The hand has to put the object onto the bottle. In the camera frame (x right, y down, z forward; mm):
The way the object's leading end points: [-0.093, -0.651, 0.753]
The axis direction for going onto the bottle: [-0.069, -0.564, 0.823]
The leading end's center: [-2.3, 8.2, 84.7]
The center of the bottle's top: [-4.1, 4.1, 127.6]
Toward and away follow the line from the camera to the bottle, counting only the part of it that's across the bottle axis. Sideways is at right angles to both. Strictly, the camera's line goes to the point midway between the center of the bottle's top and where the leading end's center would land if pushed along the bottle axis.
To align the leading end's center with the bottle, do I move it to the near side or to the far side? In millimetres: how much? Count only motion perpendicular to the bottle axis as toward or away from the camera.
Far side, 21 mm
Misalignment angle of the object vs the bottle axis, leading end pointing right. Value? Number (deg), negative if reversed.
-1
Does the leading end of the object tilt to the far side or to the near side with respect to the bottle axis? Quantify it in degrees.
Near side, 6°
